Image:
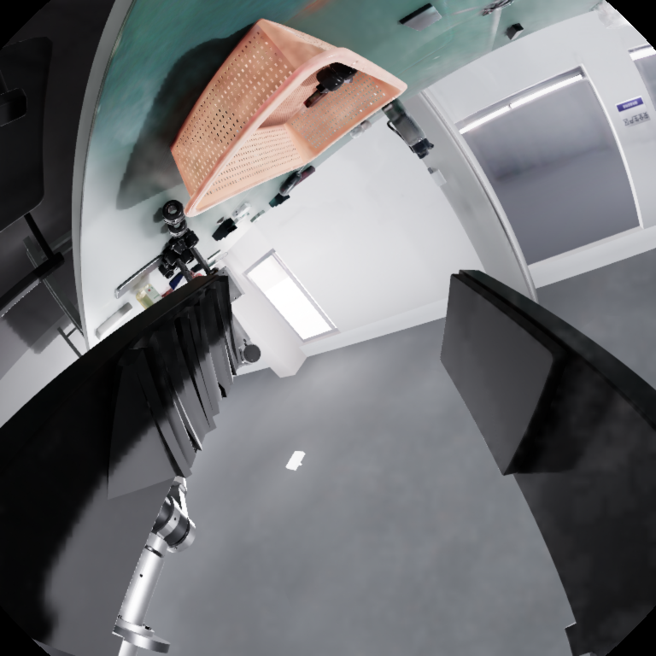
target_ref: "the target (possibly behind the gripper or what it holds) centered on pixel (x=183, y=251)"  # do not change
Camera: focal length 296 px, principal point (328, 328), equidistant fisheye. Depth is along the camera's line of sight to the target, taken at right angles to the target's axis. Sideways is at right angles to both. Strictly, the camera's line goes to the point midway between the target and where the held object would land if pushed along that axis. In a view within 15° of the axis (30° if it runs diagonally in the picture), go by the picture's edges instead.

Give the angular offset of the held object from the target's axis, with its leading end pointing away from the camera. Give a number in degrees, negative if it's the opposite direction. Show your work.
If it were straight, the held object would be seen about 80° from end-on
It's seen about 74° from end-on
Its back end leans 80 - 74 = 6° towards the camera, so its leading end points away from the camera
Answer: 6
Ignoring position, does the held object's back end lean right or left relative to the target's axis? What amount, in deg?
Left, 6 deg
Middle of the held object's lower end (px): (185, 252)
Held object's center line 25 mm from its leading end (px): (190, 260)
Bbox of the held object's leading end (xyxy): [179, 248, 191, 257]
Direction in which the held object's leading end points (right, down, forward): [-0.55, -0.81, -0.20]
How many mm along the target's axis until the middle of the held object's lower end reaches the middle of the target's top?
Hard to tell at this size: probably 0 to 31 mm. A closer look would help.
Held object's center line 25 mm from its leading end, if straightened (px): (191, 259)
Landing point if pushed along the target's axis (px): (184, 251)
